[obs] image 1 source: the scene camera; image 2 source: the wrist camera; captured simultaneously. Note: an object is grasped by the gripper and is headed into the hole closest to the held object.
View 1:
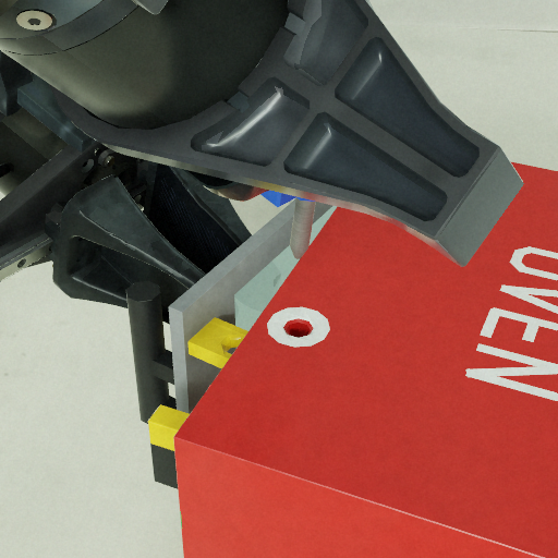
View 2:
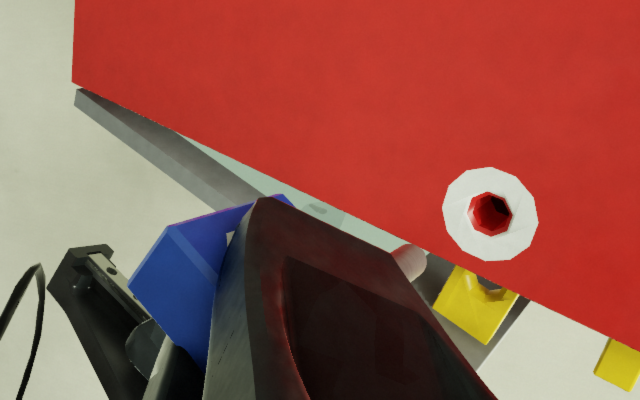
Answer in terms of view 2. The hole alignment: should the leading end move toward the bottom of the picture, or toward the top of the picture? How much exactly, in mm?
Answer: 1.3 mm up

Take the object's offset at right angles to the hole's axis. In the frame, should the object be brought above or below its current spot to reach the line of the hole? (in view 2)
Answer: Above

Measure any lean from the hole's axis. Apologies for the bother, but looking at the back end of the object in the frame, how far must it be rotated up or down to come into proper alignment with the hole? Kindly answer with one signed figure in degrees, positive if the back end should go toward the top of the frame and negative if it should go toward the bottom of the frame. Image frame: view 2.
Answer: -6°

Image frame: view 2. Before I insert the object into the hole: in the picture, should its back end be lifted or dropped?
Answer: Dropped

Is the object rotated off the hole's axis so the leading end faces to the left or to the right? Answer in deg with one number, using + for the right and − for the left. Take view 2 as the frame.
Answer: -6

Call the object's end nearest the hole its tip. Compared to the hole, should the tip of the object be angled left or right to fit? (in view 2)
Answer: Right.

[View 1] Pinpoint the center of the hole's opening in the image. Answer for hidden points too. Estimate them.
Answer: (298, 326)

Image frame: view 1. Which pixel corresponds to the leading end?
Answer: (297, 257)

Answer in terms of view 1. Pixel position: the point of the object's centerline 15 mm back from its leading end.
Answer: (302, 220)

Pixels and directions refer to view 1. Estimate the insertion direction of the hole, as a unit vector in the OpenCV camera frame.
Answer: [0.00, 0.80, 0.60]

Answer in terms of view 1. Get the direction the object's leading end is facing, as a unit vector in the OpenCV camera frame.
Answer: [-0.10, 0.72, 0.68]

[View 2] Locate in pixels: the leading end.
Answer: (419, 253)

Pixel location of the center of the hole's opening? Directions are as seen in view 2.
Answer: (488, 215)

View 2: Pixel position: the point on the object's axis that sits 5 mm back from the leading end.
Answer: (410, 260)

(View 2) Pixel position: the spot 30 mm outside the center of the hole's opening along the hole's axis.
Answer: (428, 261)

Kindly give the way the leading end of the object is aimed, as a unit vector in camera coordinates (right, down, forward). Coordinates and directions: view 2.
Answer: [0.46, -0.16, 0.87]

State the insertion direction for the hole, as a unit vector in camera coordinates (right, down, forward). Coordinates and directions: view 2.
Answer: [0.55, -0.25, 0.80]

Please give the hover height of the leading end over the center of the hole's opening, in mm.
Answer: 24.5

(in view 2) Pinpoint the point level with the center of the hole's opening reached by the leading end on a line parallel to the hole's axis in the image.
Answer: (468, 217)

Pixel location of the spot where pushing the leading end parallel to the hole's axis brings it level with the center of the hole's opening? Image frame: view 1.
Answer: (296, 318)
